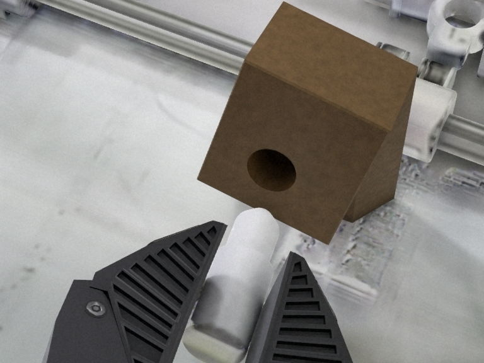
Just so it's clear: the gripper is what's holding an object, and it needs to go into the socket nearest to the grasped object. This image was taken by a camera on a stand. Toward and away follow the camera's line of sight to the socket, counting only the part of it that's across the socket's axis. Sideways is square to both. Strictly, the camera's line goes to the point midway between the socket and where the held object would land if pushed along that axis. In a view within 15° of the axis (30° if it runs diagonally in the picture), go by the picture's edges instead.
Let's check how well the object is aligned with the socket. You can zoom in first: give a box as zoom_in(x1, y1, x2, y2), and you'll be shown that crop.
zoom_in(80, 63, 380, 363)
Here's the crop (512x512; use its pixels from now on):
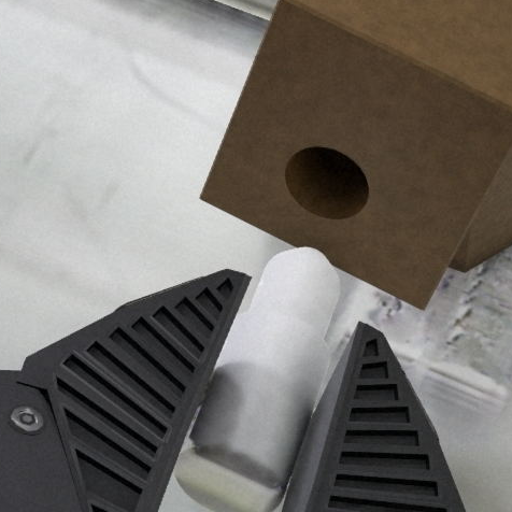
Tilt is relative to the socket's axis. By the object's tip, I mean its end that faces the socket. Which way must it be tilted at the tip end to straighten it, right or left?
right
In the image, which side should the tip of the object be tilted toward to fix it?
Right
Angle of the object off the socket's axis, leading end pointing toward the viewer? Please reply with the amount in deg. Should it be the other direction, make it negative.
5
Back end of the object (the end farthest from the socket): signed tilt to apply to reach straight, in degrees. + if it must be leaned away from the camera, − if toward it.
-5°
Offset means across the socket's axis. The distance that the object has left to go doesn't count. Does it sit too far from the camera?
Yes.
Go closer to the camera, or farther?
Closer.
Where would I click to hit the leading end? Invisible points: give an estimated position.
(310, 258)
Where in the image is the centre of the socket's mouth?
(326, 183)
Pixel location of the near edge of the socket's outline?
(342, 153)
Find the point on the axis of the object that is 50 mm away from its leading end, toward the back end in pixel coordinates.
(229, 476)
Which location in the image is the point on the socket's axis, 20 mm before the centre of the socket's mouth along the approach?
(290, 248)
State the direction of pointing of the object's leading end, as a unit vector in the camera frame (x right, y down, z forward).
[0.27, -0.68, 0.68]
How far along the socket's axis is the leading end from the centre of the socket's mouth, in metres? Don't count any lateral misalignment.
0.015 m
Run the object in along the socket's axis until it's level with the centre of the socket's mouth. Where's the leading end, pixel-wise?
(335, 211)
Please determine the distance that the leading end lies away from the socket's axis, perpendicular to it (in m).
0.006 m
